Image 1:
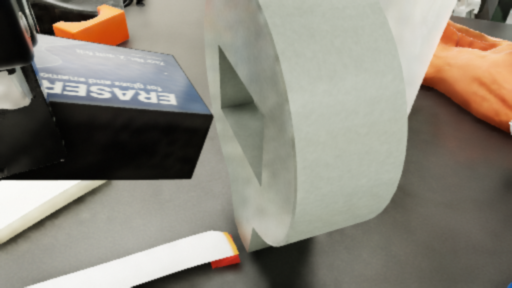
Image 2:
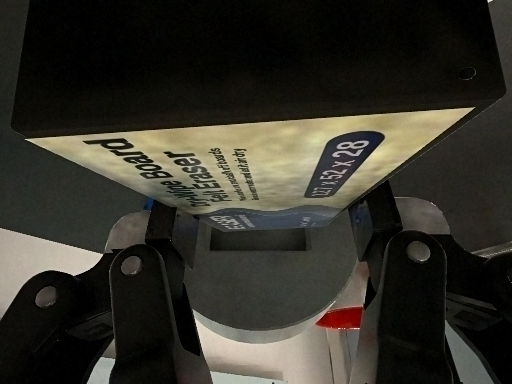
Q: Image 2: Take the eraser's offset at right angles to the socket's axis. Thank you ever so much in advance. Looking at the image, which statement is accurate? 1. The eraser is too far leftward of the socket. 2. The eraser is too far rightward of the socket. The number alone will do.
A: 2
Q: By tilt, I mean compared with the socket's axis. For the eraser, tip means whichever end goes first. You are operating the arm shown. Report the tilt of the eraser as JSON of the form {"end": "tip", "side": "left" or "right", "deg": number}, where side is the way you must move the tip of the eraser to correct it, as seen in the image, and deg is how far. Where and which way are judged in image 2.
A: {"end": "tip", "side": "left", "deg": 3}
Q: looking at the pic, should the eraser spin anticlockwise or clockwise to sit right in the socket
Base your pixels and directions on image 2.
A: clockwise
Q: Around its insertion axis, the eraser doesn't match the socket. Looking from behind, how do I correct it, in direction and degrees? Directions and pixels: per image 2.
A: Clockwise by 2°
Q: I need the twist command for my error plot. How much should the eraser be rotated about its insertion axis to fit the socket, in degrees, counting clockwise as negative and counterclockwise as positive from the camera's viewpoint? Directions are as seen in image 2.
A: -2°
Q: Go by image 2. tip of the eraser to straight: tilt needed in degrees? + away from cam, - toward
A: -22°
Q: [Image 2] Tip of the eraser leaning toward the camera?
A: No
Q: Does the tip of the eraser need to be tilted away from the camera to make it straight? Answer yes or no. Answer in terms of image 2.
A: no
